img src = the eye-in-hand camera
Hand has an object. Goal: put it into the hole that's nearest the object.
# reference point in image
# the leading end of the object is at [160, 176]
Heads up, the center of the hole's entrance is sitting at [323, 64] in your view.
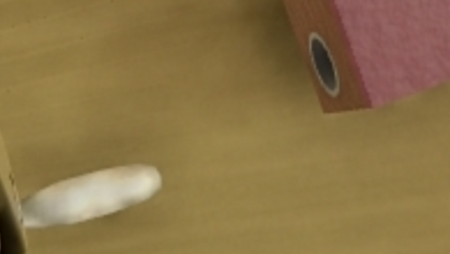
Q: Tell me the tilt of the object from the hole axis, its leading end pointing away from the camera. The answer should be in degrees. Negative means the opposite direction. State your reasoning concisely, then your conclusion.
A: If it were straight, the object would be seen about 82° from end-on
It's seen about 82° from end-on
Its tail end leans 82 - 82 = 0°
So: 0

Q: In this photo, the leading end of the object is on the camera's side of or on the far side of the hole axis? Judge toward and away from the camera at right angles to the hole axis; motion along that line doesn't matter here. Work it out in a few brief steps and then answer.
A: Leading end at [160, 176], hole at [323, 64]
Gap along the axis ≈ 25.5 mm
Pushed straight in, it lands at [328, 116]
Its miss has a component of 13.6 px away from the camera
Scale that way ≈ 2.02 px/mm
Offset = 13.6 / 2.02 = 6.7 mm
So: far side

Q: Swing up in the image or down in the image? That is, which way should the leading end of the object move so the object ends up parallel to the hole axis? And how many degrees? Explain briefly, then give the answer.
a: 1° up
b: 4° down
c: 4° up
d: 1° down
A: Leading end at [160, 176]
10 mm back along its center line: [92, 195]
If it were straight, that would be at [94, 199]
The difference has a component of 4.7 px up in the image
At about 7.15 px/mm, that's 4.7 / 7.15 = 0.7 mm
Its tail end leans asin(0.7 / 10) = 4° that way, so its leading end points down in the image
So: c
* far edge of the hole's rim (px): [316, 67]
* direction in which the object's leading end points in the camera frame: [0.96, -0.27, 0.05]
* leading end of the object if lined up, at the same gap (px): [150, 125]
